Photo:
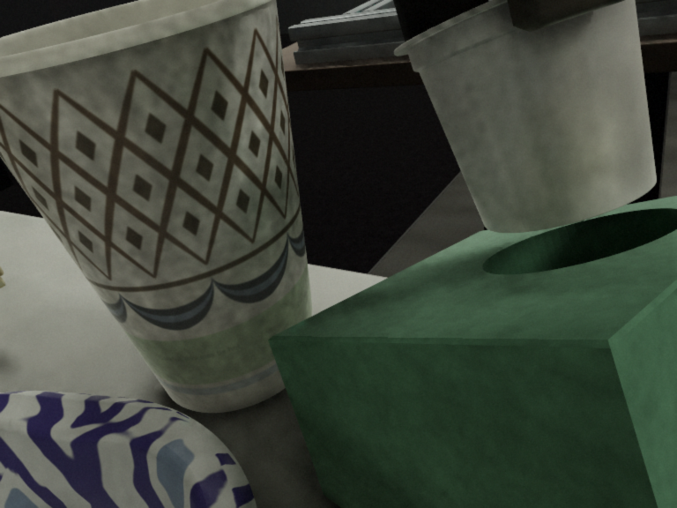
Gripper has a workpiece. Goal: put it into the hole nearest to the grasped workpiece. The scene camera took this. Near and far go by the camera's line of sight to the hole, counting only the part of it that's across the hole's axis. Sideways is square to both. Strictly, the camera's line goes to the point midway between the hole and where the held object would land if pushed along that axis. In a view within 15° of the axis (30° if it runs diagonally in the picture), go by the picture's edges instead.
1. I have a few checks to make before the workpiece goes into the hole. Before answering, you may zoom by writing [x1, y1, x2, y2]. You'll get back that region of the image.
[257, 0, 677, 420]
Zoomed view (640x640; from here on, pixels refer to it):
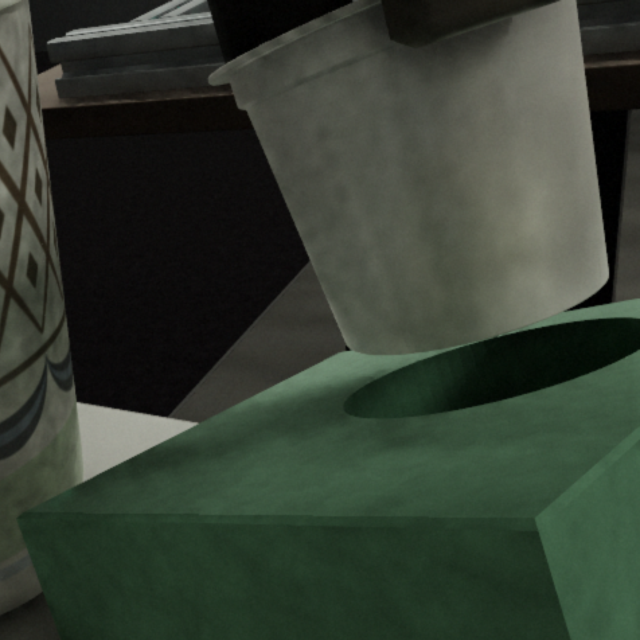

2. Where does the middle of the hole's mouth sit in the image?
(489, 366)

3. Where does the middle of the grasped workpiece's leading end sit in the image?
(469, 308)

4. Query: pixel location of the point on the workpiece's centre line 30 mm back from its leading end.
(413, 108)

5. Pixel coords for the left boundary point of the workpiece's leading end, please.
(345, 342)

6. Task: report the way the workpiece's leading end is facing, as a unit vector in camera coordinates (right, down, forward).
[0.35, 0.91, 0.21]

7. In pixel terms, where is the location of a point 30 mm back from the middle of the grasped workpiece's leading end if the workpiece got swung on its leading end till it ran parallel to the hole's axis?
(410, 110)

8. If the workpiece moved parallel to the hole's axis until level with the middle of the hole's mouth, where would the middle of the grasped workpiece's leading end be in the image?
(485, 361)

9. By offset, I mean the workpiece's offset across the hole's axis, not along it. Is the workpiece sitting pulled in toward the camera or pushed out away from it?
Pushed out away from the camera, 4.3 mm.

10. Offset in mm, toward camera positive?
-4.3 mm

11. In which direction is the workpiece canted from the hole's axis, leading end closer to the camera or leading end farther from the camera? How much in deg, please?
farther, 6.0°

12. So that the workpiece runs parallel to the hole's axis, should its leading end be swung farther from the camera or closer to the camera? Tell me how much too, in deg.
closer, 6.0°

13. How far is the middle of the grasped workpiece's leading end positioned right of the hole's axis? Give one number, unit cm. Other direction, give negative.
-0.03

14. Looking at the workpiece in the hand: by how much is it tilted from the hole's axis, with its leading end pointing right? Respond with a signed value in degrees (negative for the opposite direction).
-0.8

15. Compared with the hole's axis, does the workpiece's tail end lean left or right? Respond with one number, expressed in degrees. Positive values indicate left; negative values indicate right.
-0.8
